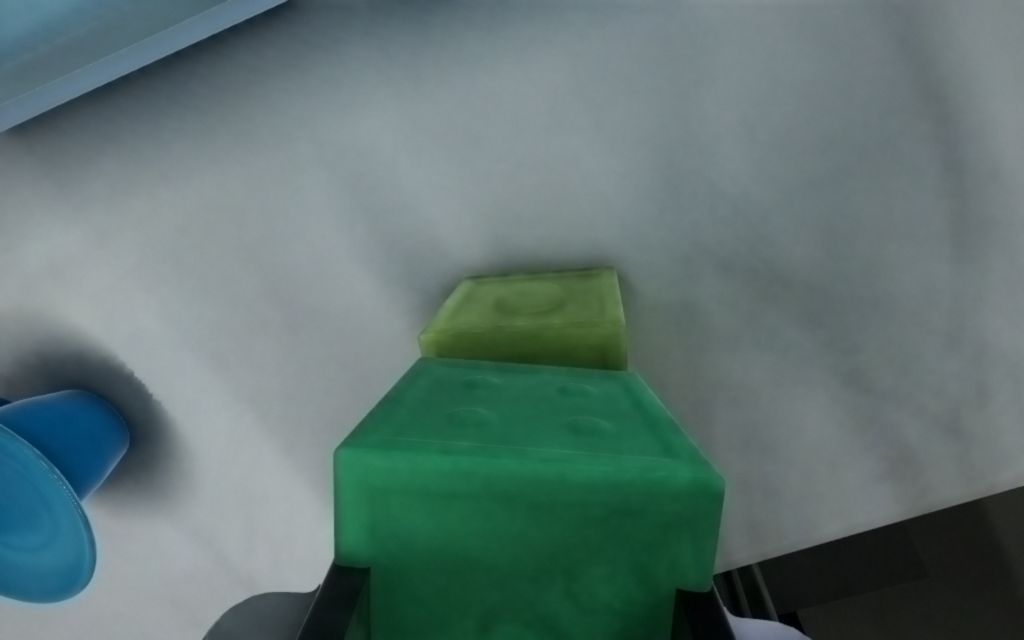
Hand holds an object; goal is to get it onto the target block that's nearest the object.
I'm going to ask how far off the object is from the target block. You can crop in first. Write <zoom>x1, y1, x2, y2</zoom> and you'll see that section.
<zoom>300, 90, 850, 640</zoom>
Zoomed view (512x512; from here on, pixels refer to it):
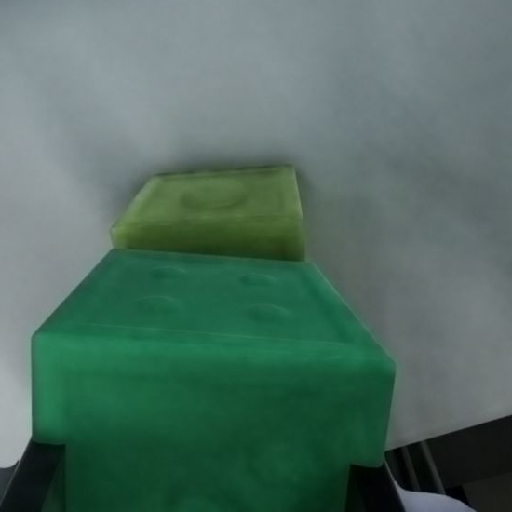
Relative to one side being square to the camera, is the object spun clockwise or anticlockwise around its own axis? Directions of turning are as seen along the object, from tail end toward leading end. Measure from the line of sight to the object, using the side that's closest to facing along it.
Clockwise
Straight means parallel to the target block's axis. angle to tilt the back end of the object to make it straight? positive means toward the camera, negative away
-13°
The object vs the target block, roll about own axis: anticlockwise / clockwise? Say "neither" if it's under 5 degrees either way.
Clockwise
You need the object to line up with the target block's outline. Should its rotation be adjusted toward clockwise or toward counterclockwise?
It should be adjusted toward counterclockwise.
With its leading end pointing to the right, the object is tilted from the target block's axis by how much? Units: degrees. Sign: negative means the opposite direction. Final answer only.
-4
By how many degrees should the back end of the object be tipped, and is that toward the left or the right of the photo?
4°, toward the left.
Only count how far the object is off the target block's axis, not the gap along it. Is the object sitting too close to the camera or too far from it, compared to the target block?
Too far
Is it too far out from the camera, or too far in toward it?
Too far out from the camera, 5 mm.
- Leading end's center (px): [206, 349]
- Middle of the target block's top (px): [212, 308]
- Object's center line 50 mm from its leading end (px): [203, 493]
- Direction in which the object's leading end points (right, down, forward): [0.03, -0.18, 0.98]
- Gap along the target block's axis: 12 mm
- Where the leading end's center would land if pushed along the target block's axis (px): [211, 322]
